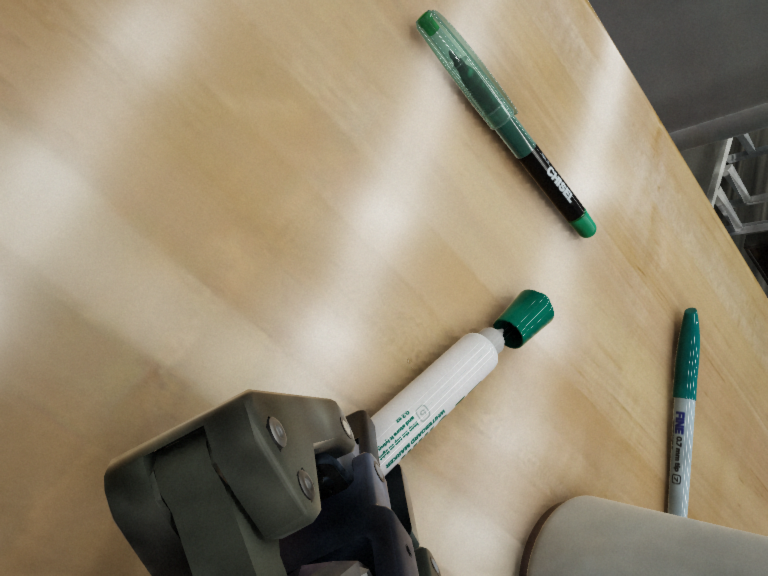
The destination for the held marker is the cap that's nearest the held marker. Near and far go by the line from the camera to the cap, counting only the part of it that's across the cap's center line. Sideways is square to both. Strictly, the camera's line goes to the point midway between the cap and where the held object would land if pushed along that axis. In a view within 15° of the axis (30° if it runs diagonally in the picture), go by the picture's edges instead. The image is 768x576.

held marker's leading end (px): [502, 329]
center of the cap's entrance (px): [507, 334]
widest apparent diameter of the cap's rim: 33 px
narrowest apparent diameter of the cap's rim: 20 px
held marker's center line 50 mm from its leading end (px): [426, 401]
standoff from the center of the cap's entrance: 0 mm
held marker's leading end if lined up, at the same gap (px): [507, 334]
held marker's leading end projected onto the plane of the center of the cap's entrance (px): [503, 329]
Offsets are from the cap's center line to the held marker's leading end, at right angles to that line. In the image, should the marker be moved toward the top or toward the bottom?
Bottom
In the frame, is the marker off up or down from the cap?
up
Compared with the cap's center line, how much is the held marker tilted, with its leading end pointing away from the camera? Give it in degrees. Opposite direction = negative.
+1
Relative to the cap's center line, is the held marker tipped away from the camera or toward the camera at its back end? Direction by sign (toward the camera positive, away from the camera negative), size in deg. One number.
+1
